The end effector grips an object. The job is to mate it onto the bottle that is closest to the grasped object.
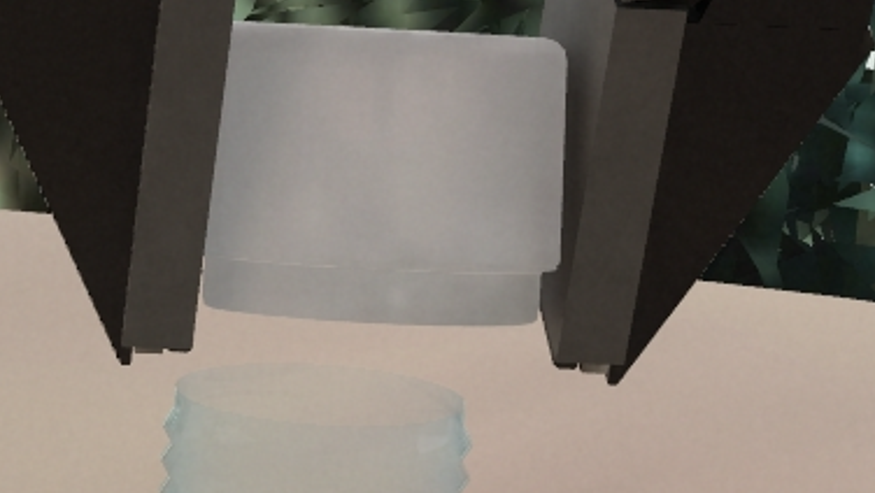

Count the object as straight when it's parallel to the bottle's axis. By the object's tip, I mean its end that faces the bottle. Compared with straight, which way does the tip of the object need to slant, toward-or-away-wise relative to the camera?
Away from the camera

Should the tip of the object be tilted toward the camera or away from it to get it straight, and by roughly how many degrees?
Away from the camera, 8°

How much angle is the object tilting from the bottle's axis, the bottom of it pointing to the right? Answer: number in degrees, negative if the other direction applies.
1

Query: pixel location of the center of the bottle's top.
(318, 418)

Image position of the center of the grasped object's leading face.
(370, 313)

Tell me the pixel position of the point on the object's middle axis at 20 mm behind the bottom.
(382, 82)

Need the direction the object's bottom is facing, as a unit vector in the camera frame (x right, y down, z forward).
[-0.05, 1.00, 0.05]

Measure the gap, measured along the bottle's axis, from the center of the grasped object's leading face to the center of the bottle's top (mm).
9.4 mm

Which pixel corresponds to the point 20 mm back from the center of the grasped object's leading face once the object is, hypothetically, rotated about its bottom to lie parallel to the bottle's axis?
(384, 85)

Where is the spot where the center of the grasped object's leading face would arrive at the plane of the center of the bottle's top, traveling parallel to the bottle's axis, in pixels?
(363, 419)

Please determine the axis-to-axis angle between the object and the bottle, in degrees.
8°
